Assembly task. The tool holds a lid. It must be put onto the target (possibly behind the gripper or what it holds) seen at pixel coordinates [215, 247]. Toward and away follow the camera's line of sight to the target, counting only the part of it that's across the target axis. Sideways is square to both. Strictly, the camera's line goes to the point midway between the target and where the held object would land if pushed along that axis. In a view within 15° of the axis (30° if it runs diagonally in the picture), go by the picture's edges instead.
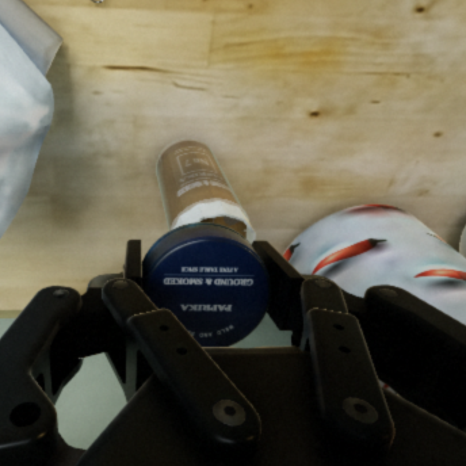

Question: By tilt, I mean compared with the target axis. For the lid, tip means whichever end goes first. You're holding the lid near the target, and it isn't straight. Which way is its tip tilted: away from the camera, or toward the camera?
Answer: away
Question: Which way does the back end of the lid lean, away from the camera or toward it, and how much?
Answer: Toward the camera, 16 degrees.
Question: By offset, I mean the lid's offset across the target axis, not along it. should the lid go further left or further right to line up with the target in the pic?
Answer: further right
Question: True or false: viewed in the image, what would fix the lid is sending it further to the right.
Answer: True
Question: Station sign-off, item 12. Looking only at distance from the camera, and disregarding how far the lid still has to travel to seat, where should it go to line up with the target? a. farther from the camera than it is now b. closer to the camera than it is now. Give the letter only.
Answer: a
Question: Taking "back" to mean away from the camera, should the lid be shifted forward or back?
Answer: back
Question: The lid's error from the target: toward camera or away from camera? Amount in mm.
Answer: Toward camera, 24.6 mm.
